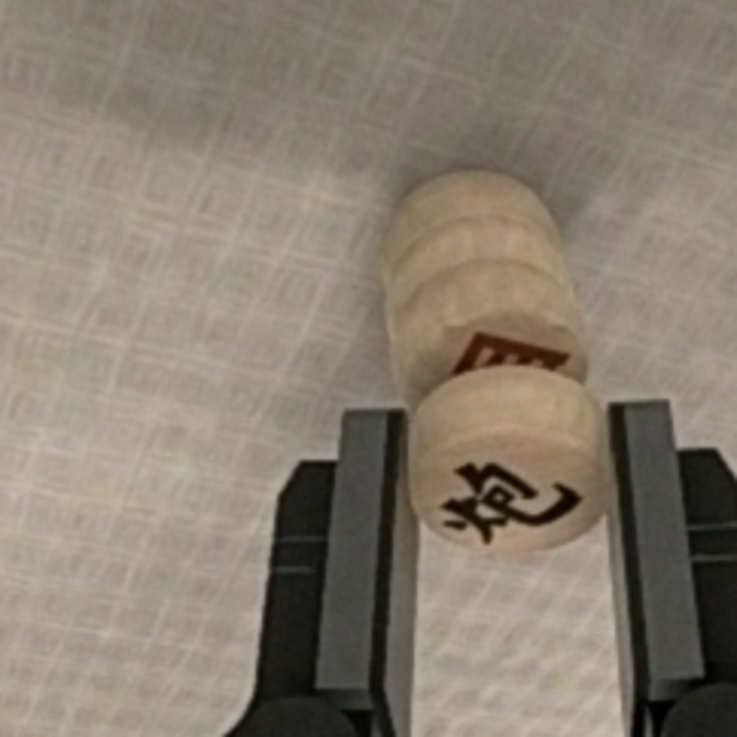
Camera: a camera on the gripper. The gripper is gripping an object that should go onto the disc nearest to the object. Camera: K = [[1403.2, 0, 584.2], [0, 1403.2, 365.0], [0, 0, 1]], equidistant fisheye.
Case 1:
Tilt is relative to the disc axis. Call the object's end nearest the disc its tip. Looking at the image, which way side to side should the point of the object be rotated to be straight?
Left

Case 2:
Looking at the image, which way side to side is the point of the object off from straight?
Right

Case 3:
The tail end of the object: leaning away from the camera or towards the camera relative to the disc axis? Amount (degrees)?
Away, 1°

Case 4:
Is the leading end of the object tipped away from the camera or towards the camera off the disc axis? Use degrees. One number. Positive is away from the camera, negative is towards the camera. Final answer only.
-1
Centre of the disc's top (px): (497, 383)
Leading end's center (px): (510, 427)
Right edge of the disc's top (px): (590, 359)
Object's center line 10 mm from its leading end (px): (511, 494)
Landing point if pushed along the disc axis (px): (499, 384)
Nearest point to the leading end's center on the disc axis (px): (508, 426)
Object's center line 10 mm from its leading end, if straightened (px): (526, 491)
